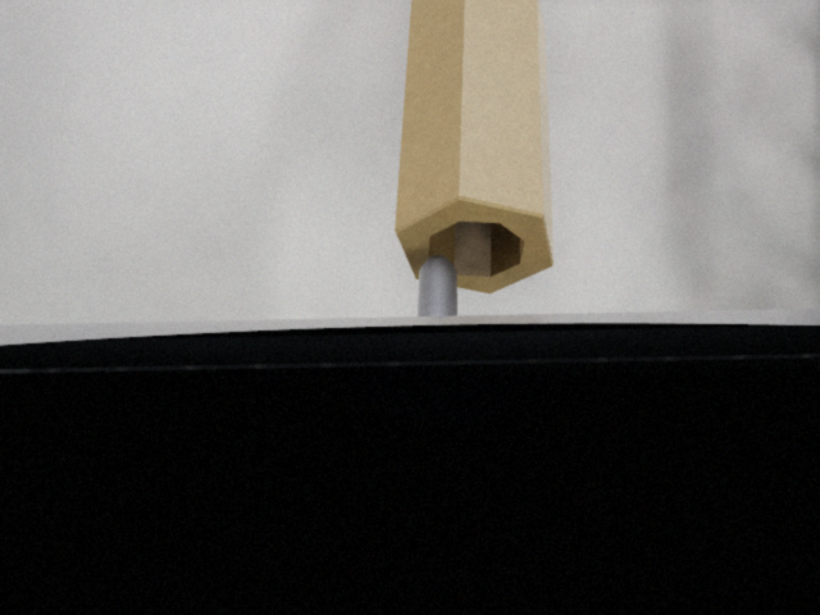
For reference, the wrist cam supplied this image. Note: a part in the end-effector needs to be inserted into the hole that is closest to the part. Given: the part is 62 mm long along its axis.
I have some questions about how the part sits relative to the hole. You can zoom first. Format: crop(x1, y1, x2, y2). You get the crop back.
crop(280, 130, 580, 430)
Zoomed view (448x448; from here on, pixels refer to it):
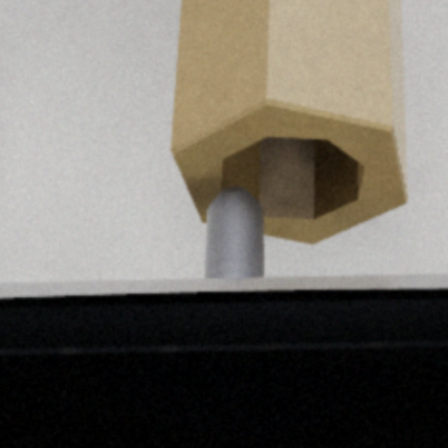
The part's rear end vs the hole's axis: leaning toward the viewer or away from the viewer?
Toward
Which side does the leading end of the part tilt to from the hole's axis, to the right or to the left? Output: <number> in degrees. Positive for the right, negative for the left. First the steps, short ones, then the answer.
Leading end at [235, 198]
10 mm back along its center line: [234, 256]
If it were straight, that would be at [232, 278]
The difference has a component of 2.0 px to the right
At about 9.72 px/mm, that's 2.0 / 9.72 = 0.2 mm
Its rear end leans asin(0.2 / 10) = 1° that way, so its leading end points to the left
Answer: -1
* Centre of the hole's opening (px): [291, 179]
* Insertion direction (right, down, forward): [0.05, -0.85, 0.52]
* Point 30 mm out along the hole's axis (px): [287, 431]
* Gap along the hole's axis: 2.7 mm
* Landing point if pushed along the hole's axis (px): [236, 178]
